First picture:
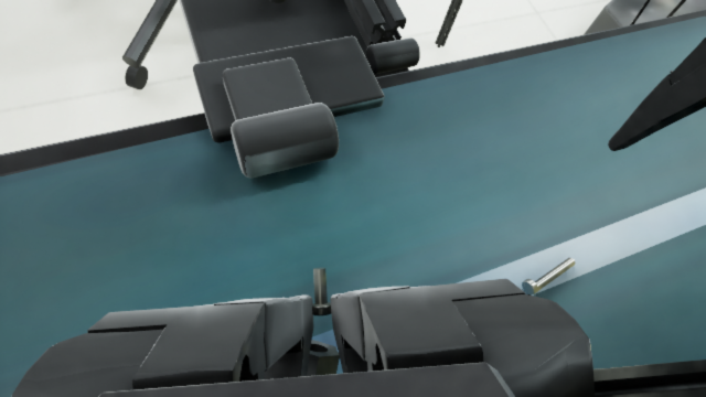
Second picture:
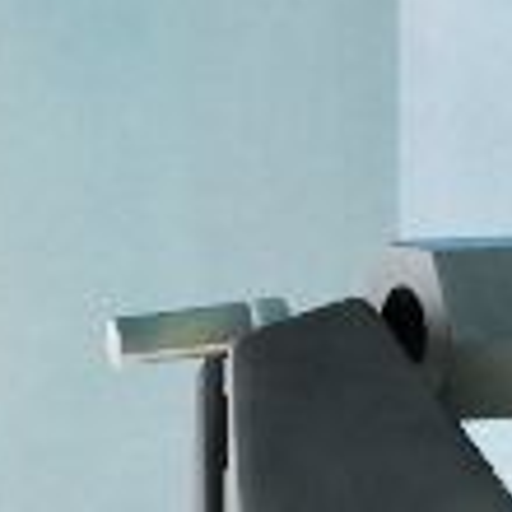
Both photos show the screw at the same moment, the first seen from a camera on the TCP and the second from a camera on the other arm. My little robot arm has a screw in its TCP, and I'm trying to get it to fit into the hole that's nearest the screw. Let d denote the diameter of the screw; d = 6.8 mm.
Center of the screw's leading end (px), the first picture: [322, 313]
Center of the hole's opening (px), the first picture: [316, 347]
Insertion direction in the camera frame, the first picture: [-0.19, 0.98, -0.02]
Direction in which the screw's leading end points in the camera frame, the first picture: [0.05, 1.00, 0.00]
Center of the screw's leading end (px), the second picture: [286, 337]
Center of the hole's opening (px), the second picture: [402, 331]
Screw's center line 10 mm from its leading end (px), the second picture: [166, 353]
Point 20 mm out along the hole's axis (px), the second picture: [187, 344]
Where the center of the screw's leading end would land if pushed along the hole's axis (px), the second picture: [401, 331]
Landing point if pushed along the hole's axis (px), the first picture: [315, 347]
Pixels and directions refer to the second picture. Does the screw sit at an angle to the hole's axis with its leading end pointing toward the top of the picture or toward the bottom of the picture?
Up
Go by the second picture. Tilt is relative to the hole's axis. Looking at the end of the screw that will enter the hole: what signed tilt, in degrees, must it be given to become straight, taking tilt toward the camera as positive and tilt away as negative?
-14°
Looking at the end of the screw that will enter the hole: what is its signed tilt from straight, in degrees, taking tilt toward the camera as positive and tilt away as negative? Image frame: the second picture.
14°
